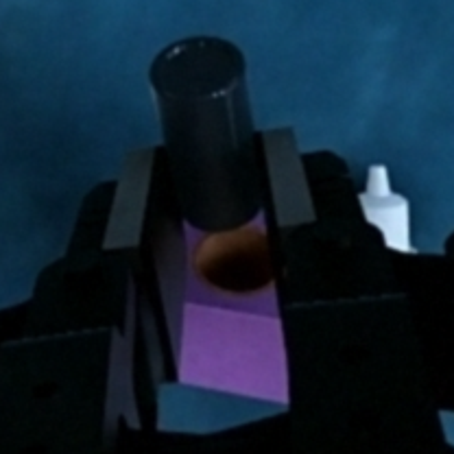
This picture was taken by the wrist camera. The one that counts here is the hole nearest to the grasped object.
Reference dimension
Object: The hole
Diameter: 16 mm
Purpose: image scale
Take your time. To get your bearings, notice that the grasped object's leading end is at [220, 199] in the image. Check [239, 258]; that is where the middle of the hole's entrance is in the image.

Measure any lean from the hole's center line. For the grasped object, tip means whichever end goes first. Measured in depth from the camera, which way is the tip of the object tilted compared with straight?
Away from the camera
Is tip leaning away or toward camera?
away
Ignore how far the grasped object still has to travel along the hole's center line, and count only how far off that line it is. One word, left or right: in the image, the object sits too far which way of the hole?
left
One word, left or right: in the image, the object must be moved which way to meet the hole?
right
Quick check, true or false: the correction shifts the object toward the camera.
False
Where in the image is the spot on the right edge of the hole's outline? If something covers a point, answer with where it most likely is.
[281, 259]
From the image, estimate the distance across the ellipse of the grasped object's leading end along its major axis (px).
88
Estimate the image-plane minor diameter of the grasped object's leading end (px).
66
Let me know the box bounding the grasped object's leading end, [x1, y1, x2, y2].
[177, 167, 264, 233]
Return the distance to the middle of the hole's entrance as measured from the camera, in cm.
18.6 cm
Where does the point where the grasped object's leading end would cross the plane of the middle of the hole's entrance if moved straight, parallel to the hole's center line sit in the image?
[221, 270]
